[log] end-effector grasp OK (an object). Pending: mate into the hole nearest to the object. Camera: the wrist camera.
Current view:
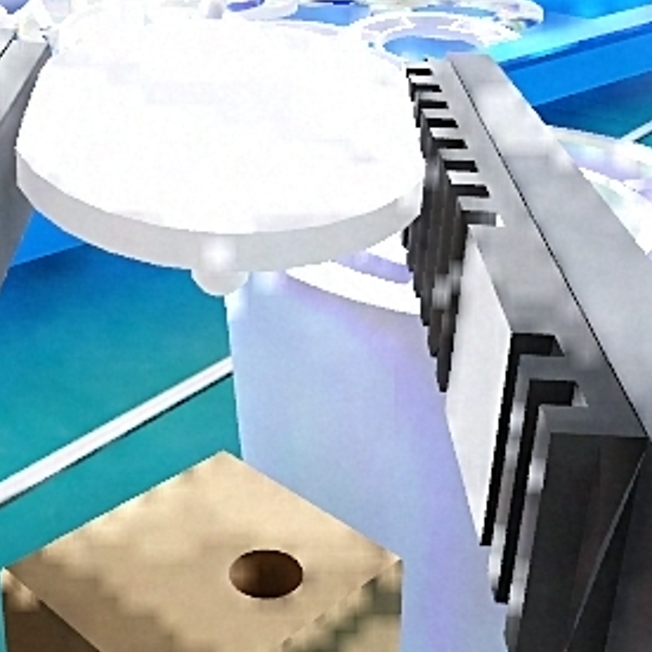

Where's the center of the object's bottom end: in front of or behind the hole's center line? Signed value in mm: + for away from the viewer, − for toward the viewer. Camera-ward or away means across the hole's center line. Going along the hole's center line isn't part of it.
2

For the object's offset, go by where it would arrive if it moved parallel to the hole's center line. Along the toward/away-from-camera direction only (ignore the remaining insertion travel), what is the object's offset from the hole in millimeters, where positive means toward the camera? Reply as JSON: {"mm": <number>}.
{"mm": -2}

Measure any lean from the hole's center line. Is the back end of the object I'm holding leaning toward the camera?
Yes.

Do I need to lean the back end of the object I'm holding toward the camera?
No.

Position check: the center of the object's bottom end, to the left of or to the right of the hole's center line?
left

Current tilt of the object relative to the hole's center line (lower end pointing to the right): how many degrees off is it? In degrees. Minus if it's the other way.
-3

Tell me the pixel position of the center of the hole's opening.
(266, 573)

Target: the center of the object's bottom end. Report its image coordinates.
(219, 284)

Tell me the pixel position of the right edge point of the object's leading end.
(248, 284)

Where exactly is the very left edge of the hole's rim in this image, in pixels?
(228, 573)

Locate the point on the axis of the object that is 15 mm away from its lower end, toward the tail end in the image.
(227, 123)

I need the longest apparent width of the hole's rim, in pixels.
74 px

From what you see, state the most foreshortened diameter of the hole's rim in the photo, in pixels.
49 px

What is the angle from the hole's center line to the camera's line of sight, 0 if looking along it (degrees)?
51°

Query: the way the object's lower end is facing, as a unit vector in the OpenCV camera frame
[-0.05, 0.87, 0.49]

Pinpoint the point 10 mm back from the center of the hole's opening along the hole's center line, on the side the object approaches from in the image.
(266, 475)

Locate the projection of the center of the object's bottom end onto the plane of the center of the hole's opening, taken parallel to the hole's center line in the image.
(223, 561)

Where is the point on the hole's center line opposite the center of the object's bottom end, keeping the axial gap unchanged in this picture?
(266, 292)

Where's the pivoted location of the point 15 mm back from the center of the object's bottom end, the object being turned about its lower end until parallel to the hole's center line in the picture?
(217, 108)
